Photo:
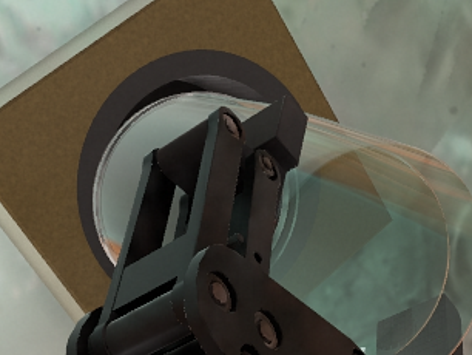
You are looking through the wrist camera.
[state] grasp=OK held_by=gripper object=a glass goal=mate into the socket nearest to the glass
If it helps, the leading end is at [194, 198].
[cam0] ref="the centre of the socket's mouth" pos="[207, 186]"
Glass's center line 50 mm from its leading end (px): [259, 225]
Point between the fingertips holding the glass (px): [345, 237]
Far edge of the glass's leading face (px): [285, 216]
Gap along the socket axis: 10.6 mm
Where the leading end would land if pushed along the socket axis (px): [180, 195]
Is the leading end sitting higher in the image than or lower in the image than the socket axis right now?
Lower
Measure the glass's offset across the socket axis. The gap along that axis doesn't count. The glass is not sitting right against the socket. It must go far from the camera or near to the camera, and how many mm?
Far from the camera, by 8.5 mm.
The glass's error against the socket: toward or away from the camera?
Toward
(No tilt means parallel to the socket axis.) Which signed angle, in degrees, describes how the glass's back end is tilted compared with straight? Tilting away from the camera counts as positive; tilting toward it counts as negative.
-3.6°
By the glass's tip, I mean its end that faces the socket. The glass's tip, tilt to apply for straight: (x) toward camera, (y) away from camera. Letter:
x
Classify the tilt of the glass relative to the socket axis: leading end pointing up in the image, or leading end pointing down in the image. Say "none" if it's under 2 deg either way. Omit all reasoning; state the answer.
Up
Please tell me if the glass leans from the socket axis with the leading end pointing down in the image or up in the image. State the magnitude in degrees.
Up, 3.8 deg
